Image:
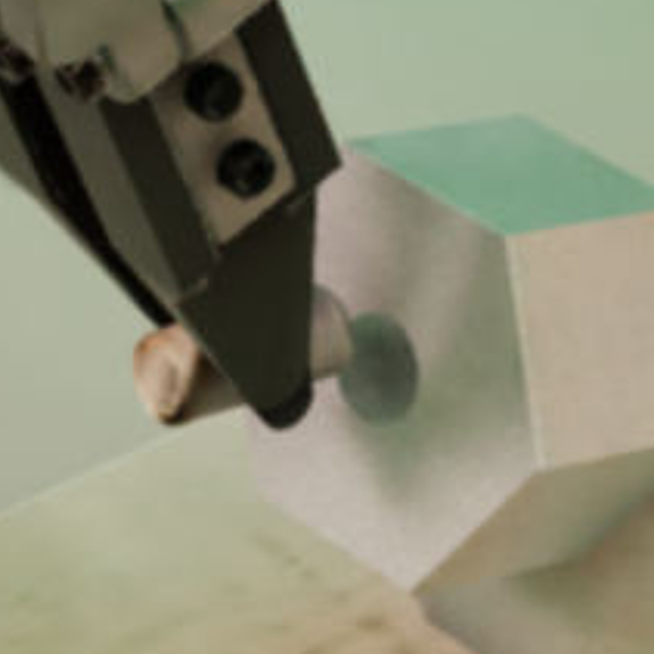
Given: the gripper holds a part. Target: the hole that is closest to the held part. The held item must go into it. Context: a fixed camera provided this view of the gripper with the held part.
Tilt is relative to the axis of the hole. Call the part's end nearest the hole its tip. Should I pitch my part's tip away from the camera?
Yes.
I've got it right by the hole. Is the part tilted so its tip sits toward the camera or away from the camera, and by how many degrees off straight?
Tip toward the camera, 10°
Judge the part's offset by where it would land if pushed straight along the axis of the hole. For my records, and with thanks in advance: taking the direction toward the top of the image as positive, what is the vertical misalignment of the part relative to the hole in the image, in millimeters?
+4.9 mm
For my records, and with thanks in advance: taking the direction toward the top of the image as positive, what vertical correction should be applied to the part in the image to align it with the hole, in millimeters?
-4.9 mm
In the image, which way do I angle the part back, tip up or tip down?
Tip down
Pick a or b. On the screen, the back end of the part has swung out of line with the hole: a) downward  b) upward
a
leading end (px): (325, 328)
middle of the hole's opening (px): (376, 369)
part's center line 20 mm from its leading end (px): (164, 379)
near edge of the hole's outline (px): (418, 362)
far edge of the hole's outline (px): (336, 376)
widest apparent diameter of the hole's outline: 114 px
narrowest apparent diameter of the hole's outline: 82 px
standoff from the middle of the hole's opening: 6.4 mm
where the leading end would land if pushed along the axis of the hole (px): (369, 320)
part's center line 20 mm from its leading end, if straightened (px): (182, 354)
